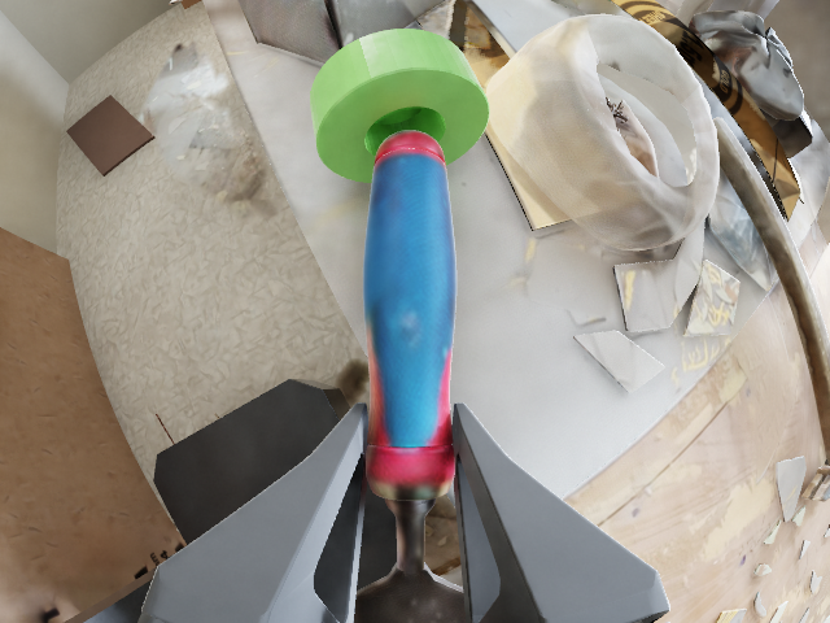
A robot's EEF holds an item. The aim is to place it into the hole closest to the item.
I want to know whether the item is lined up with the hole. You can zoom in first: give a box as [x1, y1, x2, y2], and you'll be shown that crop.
[180, 20, 600, 440]
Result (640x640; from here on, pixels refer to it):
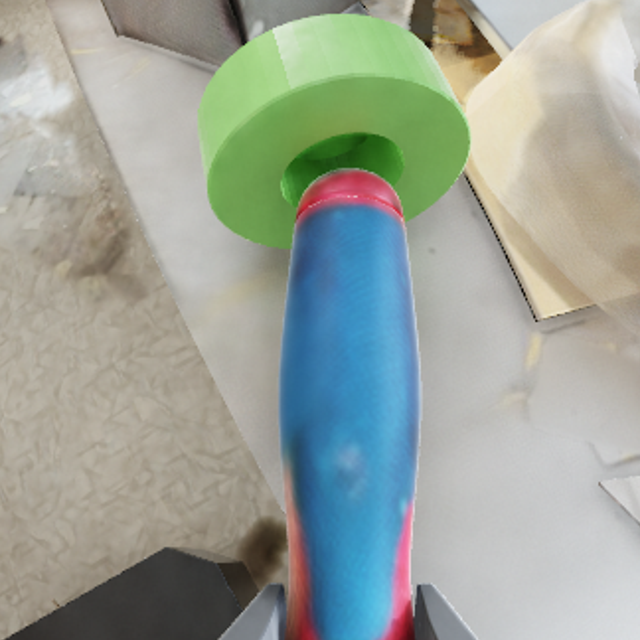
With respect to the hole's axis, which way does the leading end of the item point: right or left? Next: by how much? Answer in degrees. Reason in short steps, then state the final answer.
Leading end at (349, 193)
50 mm back along its center line: (349, 377)
If it were straight, that would be at (406, 376)
The difference has a component of 53.8 px left
At about 4.72 px/mm, that's 53.8 / 4.72 = 11.4 mm
Its tail end leans asin(11.4 / 50) = 13° that way, so its leading end points right
=> right, 13°
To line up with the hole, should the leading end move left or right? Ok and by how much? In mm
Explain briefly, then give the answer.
Leading end at (349, 193), hole at (343, 176)
Gap along the axis ≈ 6.1 mm
Pushed straight in, it lands at (343, 176)
Its miss has a component of 0.3 px right
Scale that way ≈ 3.94 px/mm
Offset = 0.3 / 3.94 = 0.1 mm
=> left, 0.1 mm
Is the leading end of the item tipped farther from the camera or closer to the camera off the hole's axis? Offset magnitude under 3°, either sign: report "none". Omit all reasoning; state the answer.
farther
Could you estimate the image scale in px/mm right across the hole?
3.9
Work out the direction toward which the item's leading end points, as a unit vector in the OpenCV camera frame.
[-0.01, -0.96, 0.27]
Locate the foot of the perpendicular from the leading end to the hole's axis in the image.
(349, 194)
